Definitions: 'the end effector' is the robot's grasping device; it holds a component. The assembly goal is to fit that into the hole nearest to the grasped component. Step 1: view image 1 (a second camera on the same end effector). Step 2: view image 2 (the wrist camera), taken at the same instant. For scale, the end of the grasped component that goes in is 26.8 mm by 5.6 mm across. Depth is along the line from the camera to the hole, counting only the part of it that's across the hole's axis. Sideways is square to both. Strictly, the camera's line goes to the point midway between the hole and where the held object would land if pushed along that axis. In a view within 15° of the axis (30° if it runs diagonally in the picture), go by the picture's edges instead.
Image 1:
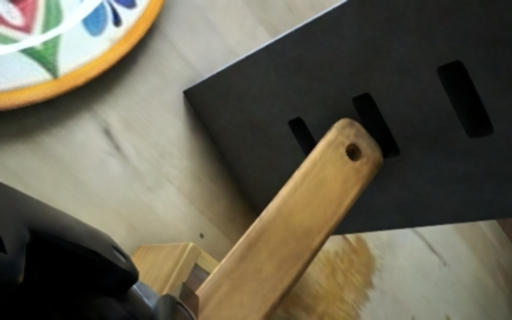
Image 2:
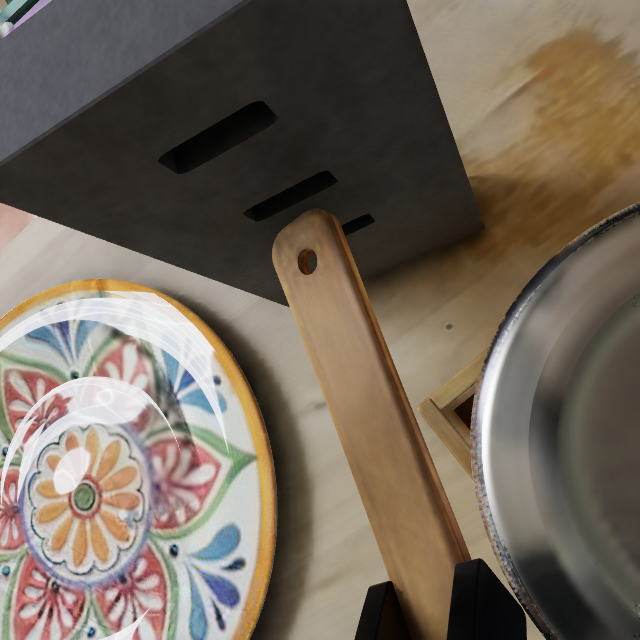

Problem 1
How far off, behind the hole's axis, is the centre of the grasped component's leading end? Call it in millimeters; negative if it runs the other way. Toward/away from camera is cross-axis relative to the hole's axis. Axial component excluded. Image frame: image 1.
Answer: 0
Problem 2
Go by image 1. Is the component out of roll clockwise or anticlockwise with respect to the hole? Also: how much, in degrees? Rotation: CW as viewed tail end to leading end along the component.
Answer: anticlockwise, 15°
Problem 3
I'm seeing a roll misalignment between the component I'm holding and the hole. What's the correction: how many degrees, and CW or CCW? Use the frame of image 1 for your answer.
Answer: 15° CW
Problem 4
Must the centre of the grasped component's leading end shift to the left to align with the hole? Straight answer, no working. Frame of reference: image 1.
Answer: no
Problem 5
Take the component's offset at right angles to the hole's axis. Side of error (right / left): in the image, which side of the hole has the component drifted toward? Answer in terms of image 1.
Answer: Left
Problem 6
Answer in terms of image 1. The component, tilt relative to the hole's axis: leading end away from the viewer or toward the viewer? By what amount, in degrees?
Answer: 0°
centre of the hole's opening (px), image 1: [376, 126]
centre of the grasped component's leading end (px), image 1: [364, 136]
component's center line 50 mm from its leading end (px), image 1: [308, 205]
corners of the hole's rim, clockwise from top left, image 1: [349, 98], [369, 91], [402, 155], [382, 159]
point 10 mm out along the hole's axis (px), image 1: [365, 137]
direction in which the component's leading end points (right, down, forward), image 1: [0.55, -0.55, 0.63]
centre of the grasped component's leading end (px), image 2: [297, 223]
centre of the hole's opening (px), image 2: [289, 197]
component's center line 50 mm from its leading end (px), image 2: [350, 362]
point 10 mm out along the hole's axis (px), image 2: [298, 223]
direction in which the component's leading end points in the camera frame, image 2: [-0.33, -0.89, 0.31]
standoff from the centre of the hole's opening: 9 mm
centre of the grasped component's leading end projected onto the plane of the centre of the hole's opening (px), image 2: [289, 198]
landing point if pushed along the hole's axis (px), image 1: [374, 126]
